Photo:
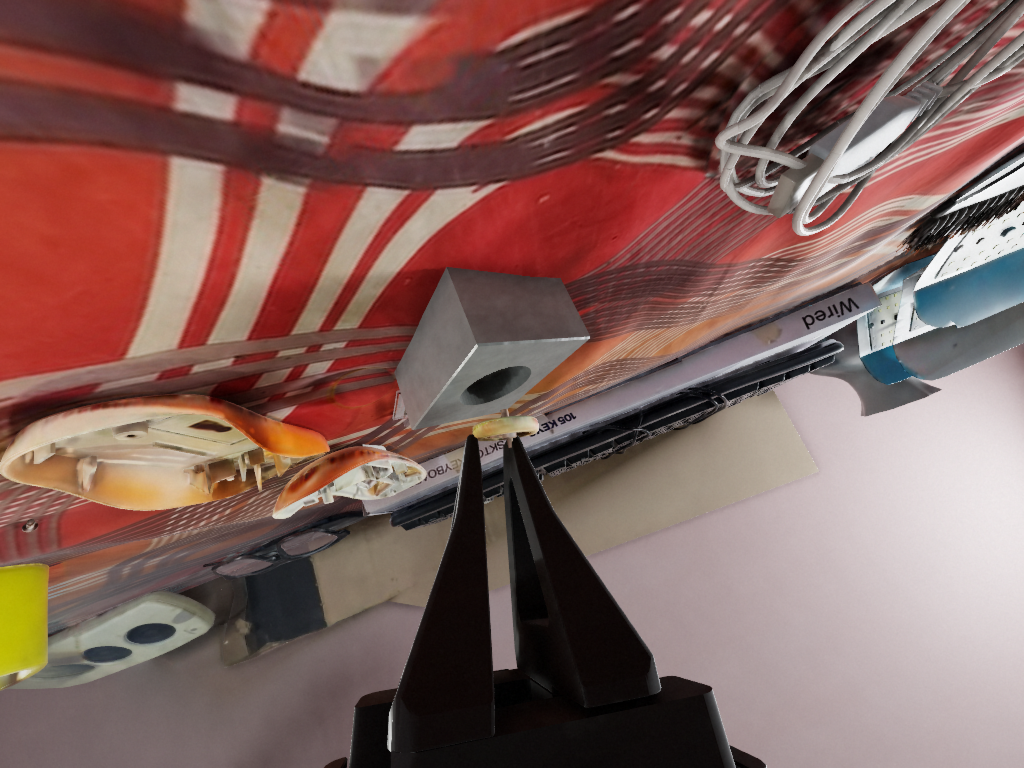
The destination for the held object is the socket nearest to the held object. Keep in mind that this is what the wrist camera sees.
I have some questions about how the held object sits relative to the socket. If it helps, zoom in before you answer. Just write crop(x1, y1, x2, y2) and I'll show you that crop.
crop(420, 340, 550, 470)
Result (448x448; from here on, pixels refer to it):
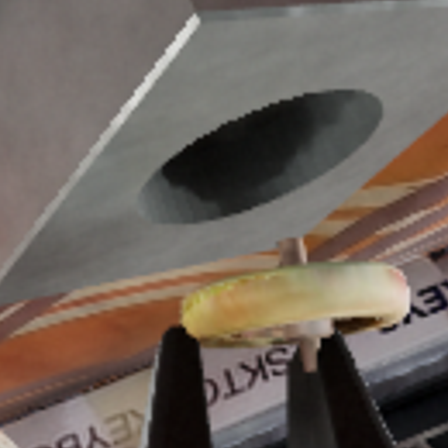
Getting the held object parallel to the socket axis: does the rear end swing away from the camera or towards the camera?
towards
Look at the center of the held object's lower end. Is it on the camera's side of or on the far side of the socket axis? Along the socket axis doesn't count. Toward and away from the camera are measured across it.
far side
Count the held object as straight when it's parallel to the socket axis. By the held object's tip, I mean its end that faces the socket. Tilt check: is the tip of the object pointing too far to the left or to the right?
right
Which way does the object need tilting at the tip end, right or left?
Left
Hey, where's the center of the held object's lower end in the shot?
(290, 240)
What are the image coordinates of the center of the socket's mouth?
(261, 162)
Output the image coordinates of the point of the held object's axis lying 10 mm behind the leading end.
(301, 333)
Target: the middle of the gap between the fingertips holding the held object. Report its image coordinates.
(243, 343)
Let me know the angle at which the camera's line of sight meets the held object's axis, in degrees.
80.1°
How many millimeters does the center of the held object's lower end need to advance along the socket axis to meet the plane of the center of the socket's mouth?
6.5 mm
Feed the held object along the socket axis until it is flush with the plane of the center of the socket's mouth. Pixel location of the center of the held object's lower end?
(268, 186)
